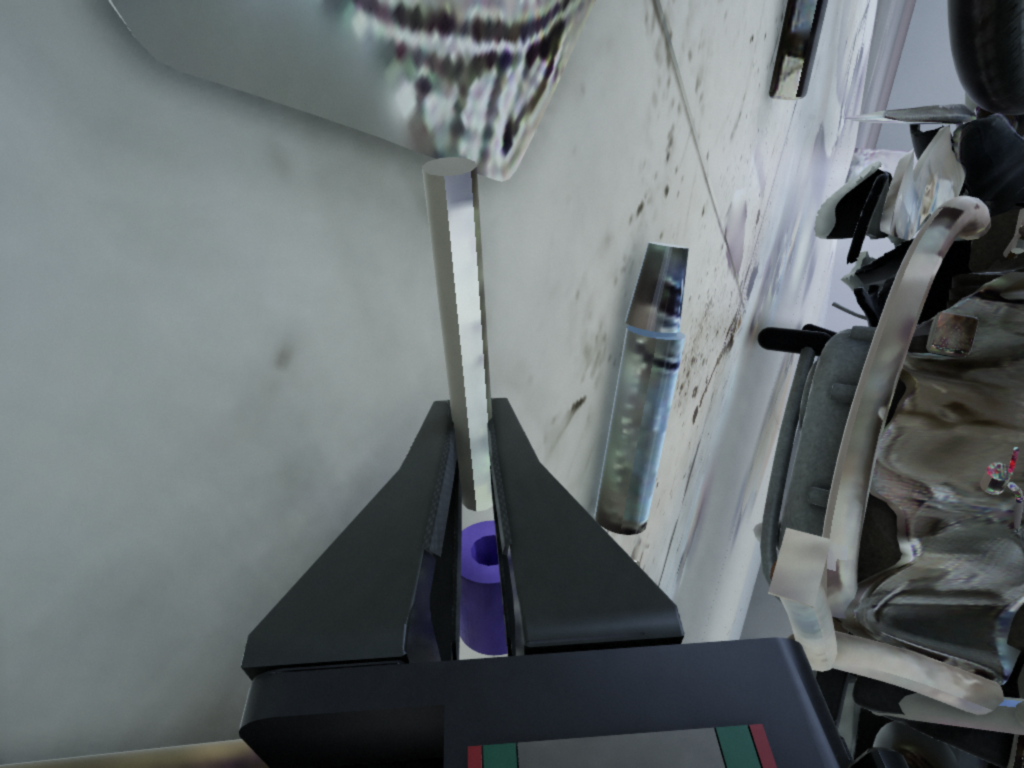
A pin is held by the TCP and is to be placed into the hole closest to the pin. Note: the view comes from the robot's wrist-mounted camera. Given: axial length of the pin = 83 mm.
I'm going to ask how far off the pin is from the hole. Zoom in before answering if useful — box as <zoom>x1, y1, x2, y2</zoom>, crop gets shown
<zoom>340, 380, 590, 630</zoom>
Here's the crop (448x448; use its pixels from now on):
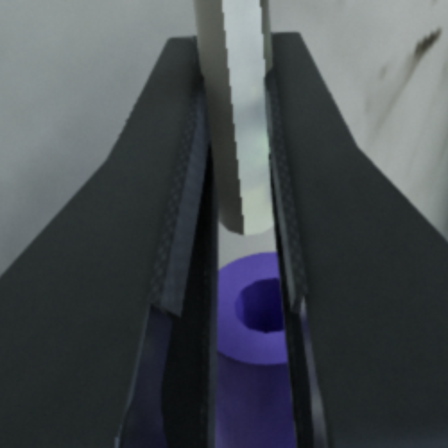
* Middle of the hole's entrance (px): [270, 304]
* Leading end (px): [249, 209]
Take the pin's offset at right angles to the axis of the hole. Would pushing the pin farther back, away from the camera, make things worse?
Yes
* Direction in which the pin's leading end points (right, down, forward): [0.03, 0.78, 0.63]
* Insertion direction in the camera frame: [0.04, 0.86, 0.51]
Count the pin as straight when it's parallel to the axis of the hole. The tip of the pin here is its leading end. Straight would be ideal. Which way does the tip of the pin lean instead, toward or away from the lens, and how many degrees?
Away from the lens, 8.2°
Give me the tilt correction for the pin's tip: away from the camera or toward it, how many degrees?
Toward the camera, 8.2°
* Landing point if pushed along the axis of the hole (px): [256, 293]
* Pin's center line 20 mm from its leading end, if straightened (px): [239, 94]
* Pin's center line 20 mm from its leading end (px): [240, 108]
